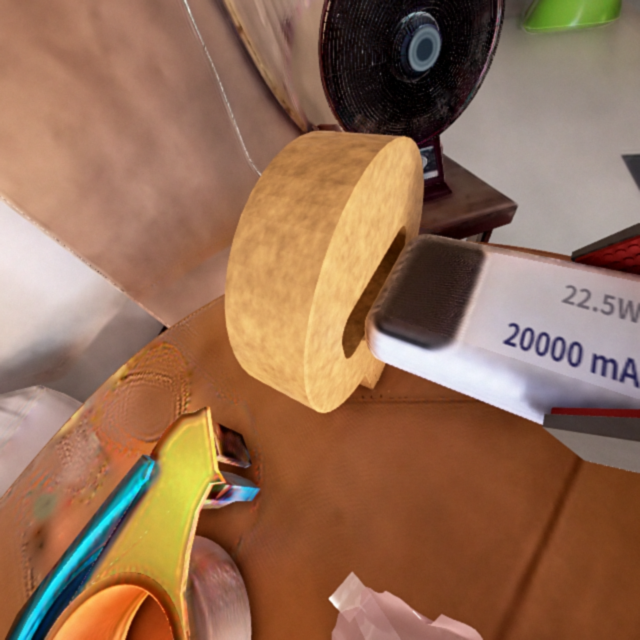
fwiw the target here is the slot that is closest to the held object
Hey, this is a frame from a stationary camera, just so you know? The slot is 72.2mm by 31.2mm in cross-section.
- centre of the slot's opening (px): [377, 290]
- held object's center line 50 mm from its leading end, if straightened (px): [492, 320]
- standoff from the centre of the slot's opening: 1 mm
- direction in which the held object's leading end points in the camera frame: [-0.86, -0.32, 0.40]
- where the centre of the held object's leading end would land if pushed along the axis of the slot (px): [384, 288]
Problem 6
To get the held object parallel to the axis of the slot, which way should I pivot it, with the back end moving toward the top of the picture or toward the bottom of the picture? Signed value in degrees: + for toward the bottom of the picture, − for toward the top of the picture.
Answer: +0.5
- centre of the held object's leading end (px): [385, 289]
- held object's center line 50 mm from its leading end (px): [492, 319]
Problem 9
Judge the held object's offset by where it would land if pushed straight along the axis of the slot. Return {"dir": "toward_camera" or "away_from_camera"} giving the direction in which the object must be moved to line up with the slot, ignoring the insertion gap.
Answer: {"dir": "toward_camera"}
